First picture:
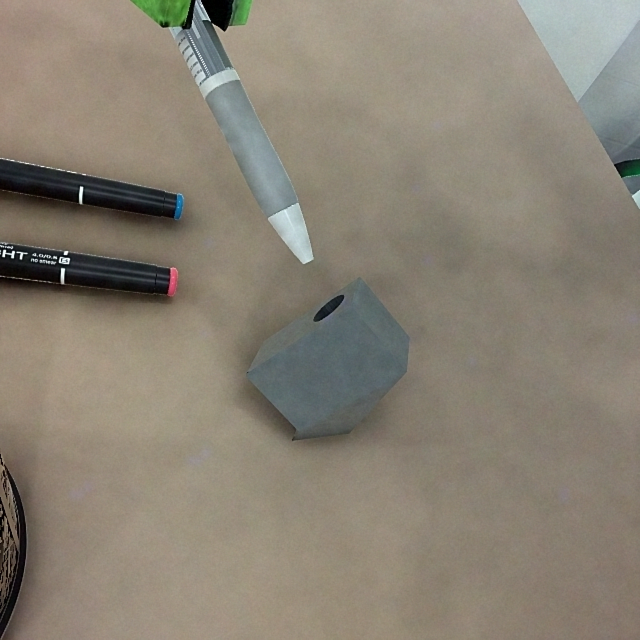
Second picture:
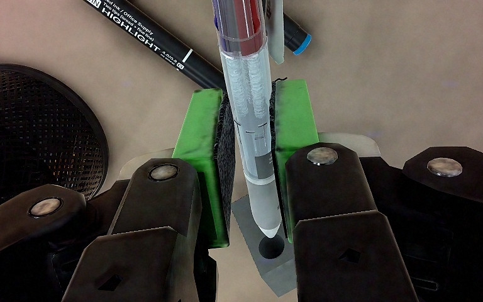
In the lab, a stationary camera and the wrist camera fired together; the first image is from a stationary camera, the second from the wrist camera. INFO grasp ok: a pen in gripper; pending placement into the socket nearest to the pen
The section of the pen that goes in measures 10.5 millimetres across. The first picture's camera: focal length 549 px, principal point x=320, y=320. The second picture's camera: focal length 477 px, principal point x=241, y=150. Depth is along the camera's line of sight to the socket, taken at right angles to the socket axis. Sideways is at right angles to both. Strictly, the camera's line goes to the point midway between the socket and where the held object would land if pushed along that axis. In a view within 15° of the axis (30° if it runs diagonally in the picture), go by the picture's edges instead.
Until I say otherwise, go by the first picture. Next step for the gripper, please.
Swing the pen's back end 13.6° to the left and 6.5° nearer to the camera, pivoting on its leading end. Shift the pen 4.1 mm to the left and 1.5 mm nearer to the camera. Then slide it straight in.
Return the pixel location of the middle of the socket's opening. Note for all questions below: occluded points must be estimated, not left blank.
x=328, y=308
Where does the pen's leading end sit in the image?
x=308, y=261
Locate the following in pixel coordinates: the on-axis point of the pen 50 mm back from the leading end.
x=223, y=92
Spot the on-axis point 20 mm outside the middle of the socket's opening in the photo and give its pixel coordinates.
x=282, y=254
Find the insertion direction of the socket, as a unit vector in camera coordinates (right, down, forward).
[0.63, 0.73, 0.27]
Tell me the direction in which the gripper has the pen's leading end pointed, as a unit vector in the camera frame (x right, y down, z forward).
[0.45, 0.88, 0.16]
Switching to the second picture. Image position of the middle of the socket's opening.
x=271, y=246
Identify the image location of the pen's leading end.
x=270, y=234
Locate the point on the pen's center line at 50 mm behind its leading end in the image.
x=261, y=170
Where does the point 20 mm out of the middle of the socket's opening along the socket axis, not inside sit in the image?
x=255, y=224
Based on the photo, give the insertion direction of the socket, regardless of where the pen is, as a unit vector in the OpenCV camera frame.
[0.35, 0.57, 0.74]
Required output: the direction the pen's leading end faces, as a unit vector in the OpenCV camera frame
[0.11, 0.54, 0.84]
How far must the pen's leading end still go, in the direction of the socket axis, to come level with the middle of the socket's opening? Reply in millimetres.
13.6 mm
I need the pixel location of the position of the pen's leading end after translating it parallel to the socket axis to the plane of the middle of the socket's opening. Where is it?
x=280, y=248
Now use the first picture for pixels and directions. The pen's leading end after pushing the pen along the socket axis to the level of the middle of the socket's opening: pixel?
x=338, y=297
